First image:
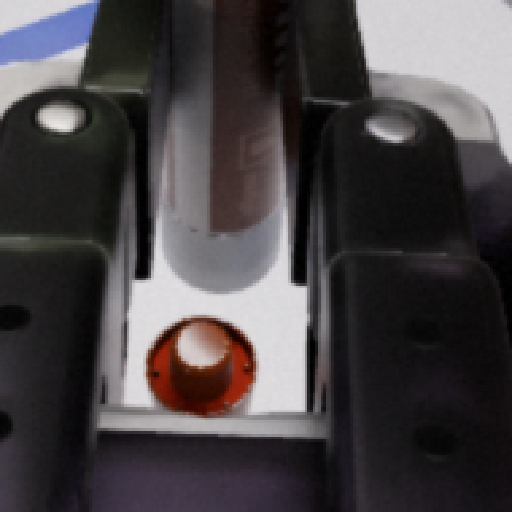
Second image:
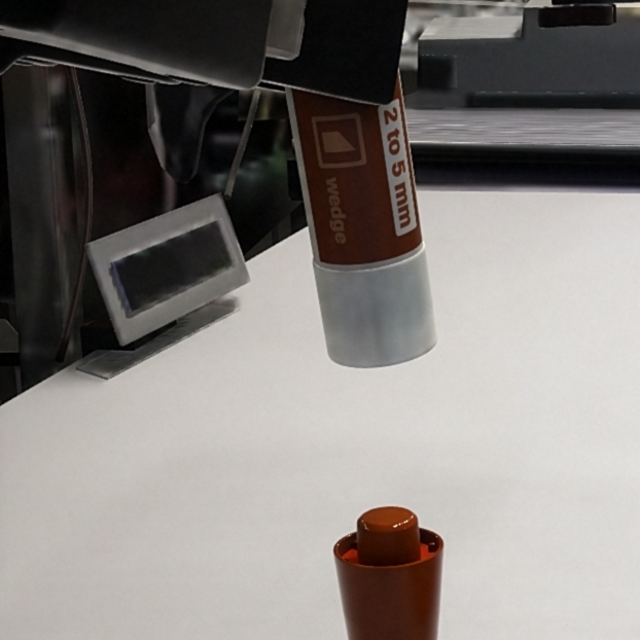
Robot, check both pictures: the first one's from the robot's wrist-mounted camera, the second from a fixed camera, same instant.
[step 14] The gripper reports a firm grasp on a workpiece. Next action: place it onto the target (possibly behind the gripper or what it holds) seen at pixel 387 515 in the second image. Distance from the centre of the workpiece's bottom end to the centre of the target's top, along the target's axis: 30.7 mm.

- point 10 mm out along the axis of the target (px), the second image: [384, 459]
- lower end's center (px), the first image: [220, 238]

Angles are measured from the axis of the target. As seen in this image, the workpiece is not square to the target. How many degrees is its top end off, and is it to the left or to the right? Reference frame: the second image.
6 degrees, to the left

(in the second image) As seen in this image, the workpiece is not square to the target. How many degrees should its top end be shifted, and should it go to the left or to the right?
6 degrees, to the right
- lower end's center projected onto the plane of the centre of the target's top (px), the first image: [219, 356]
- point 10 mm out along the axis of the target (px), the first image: [200, 309]
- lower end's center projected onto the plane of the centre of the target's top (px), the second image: [391, 523]
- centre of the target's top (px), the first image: [201, 345]

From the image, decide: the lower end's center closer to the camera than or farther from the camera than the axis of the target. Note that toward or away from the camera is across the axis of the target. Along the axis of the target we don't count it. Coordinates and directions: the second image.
closer
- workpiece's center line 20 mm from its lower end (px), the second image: [365, 230]
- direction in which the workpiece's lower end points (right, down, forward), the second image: [0.11, 0.93, 0.36]
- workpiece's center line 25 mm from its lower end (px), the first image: [223, 146]

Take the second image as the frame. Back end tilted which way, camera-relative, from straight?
Toward the camera.
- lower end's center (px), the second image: [383, 346]

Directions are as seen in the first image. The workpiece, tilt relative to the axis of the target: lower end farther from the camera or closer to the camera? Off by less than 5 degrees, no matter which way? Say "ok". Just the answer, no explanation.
farther

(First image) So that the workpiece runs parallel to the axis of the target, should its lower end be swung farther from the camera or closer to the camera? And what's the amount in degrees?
9 degrees closer
